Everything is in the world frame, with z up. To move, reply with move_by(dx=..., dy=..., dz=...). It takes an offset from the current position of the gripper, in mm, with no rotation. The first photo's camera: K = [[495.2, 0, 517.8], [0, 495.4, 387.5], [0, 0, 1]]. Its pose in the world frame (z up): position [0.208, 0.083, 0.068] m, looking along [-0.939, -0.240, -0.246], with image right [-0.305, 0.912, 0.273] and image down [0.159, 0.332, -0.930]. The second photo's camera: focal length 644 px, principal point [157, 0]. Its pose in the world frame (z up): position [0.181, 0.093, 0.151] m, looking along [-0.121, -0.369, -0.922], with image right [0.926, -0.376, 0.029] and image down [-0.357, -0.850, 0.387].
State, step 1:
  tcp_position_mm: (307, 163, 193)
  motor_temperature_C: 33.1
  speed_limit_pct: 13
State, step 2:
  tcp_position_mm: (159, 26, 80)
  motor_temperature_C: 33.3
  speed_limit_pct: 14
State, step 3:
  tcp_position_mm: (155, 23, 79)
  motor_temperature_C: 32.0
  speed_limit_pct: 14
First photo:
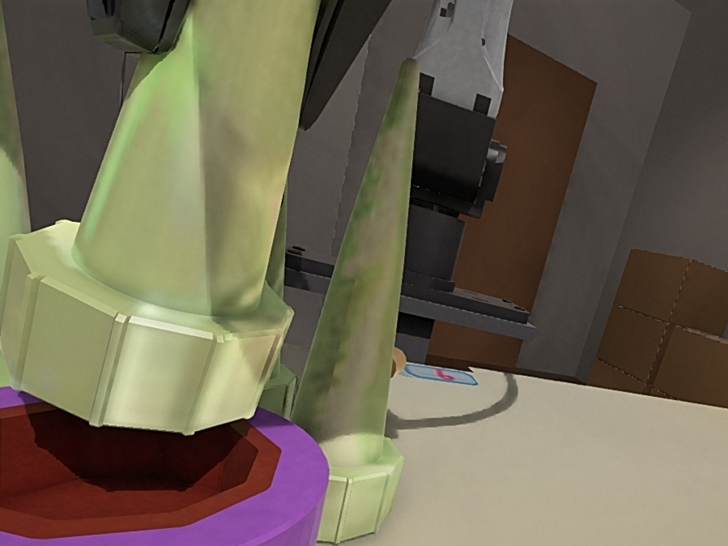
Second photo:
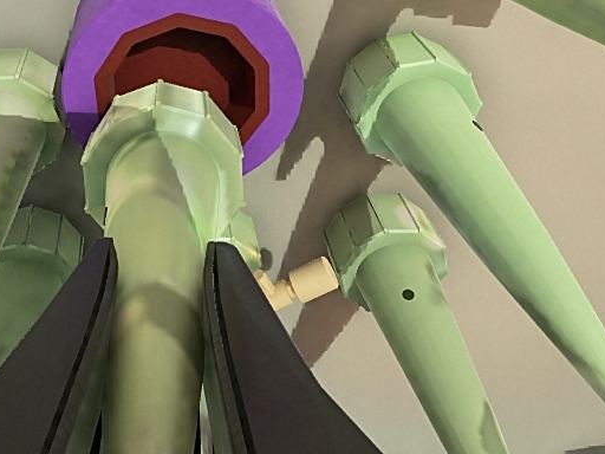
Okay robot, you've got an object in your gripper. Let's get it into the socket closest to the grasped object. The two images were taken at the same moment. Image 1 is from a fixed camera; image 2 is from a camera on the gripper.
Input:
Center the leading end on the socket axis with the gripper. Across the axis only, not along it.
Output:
move_by(dx=7, dy=6, dz=0)

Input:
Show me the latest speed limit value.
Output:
14%
